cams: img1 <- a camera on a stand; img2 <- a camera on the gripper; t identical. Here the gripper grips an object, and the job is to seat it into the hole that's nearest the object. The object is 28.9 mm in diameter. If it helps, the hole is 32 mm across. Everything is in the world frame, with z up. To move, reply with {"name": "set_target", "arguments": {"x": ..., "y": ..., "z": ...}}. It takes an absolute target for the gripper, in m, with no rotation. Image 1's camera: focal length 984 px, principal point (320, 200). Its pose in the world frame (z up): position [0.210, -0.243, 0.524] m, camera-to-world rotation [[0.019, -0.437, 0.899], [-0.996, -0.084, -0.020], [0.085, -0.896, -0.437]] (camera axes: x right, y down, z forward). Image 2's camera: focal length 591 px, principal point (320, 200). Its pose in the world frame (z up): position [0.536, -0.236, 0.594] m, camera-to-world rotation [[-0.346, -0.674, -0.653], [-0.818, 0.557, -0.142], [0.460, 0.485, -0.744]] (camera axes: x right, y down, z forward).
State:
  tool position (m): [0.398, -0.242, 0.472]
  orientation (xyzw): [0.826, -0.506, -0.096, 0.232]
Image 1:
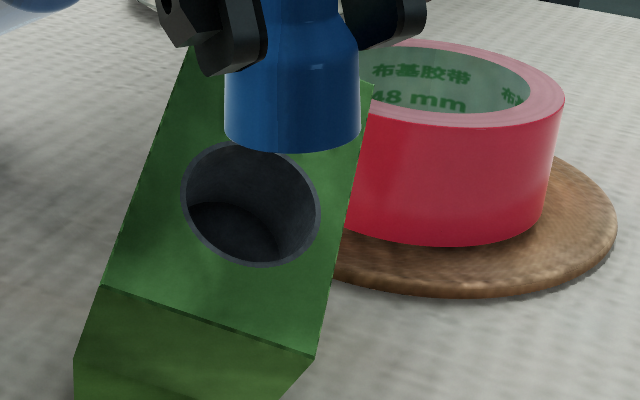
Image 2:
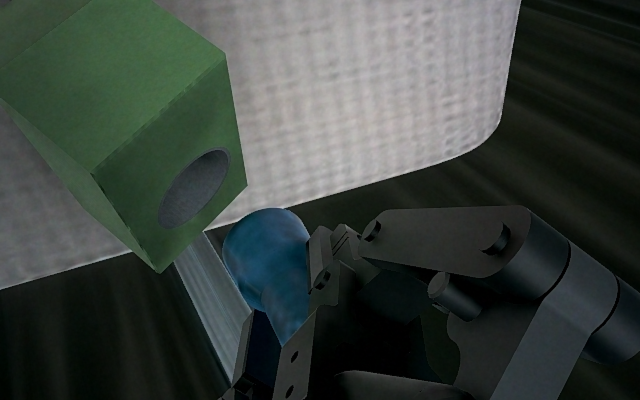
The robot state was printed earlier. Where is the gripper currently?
[0.398, -0.242, 0.472]
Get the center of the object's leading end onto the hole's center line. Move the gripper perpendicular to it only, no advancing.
{"name": "set_target", "arguments": {"x": 0.398, "y": -0.242, "z": 0.472}}
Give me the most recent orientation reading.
[0.826, -0.506, -0.096, 0.232]
